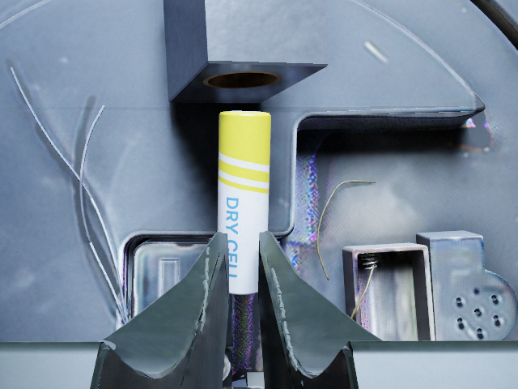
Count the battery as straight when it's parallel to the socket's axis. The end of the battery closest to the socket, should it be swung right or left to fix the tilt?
It should be swung left.
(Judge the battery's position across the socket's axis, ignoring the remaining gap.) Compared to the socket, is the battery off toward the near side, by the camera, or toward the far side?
Toward the near side, 8 mm.
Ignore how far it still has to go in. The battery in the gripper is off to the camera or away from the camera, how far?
To the camera, 8 mm.
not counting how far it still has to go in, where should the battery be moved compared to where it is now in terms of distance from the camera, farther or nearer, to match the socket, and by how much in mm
farther, 8 mm
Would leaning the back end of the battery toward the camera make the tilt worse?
No
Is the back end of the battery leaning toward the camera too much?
No
